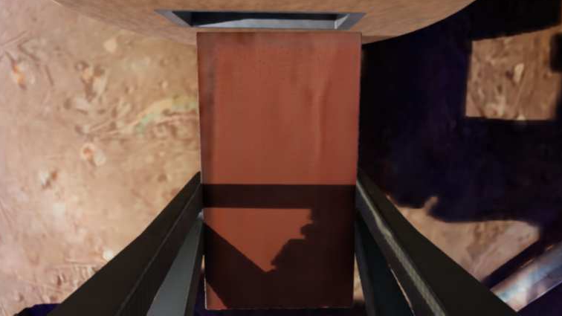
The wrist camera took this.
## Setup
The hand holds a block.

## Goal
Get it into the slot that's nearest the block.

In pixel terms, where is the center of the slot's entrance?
[262, 20]
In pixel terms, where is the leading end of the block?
[278, 36]
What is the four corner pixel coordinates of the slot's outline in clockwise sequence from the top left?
[170, 11], [350, 13], [336, 28], [191, 26]
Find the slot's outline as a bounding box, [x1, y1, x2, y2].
[170, 11, 350, 28]
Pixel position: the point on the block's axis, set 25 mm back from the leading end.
[279, 97]
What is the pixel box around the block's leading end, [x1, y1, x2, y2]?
[195, 31, 362, 40]
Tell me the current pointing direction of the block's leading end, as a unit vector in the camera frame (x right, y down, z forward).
[0.00, -1.00, -0.10]
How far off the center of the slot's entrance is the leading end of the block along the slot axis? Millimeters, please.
4.8 mm
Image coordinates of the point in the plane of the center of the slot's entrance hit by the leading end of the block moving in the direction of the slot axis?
[279, 24]
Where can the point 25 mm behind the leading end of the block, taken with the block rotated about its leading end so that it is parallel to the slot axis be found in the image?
[278, 97]
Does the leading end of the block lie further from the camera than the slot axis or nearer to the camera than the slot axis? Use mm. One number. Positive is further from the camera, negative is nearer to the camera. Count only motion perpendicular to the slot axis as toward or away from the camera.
3.9
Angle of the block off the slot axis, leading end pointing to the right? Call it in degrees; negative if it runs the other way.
-1.1
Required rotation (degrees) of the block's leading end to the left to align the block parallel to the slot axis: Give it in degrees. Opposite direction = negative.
-1.1
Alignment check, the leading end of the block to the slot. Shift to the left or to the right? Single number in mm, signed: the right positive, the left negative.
-6.7
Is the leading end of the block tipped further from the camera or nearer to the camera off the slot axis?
Nearer
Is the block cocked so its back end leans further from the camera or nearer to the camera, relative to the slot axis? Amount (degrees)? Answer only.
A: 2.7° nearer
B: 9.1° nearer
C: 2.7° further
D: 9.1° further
C
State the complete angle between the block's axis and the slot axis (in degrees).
2.9°
